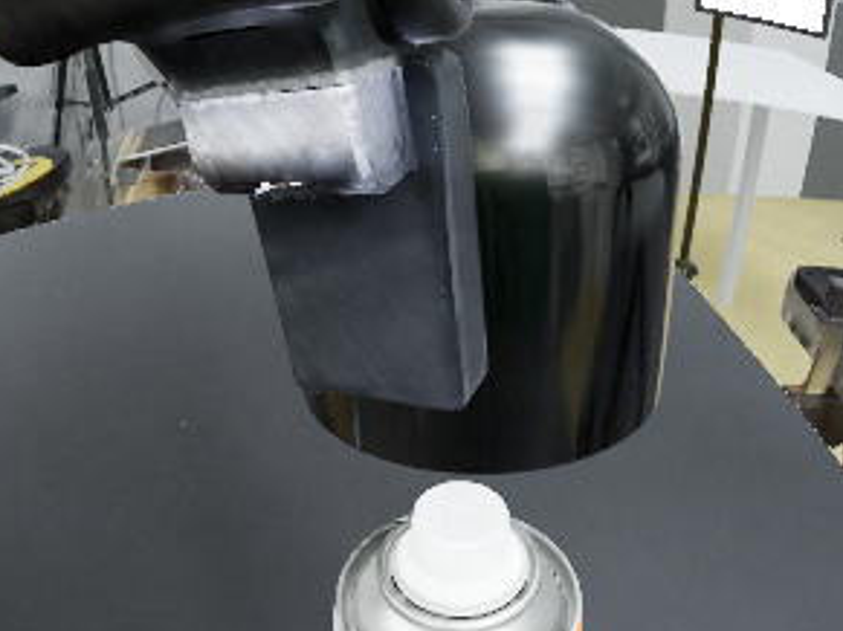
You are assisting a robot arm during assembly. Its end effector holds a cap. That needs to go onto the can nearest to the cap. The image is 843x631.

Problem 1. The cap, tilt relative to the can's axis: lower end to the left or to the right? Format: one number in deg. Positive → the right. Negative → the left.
2
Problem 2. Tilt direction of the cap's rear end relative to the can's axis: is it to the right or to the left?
left
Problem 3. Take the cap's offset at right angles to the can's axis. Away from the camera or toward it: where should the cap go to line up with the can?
Away from it
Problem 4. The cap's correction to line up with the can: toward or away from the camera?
Away
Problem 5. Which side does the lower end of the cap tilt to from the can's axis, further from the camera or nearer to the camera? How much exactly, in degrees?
nearer, 3 degrees
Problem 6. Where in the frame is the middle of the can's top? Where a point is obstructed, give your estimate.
(461, 510)
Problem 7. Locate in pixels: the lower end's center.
(481, 364)
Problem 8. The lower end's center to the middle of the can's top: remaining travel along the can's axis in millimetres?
35 mm
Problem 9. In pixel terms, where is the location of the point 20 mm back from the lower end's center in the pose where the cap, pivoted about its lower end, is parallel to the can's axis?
(484, 242)
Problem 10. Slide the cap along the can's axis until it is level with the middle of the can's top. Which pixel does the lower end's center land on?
(475, 530)
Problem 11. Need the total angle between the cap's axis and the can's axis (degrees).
3 degrees
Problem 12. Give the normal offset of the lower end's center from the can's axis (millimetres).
6 mm
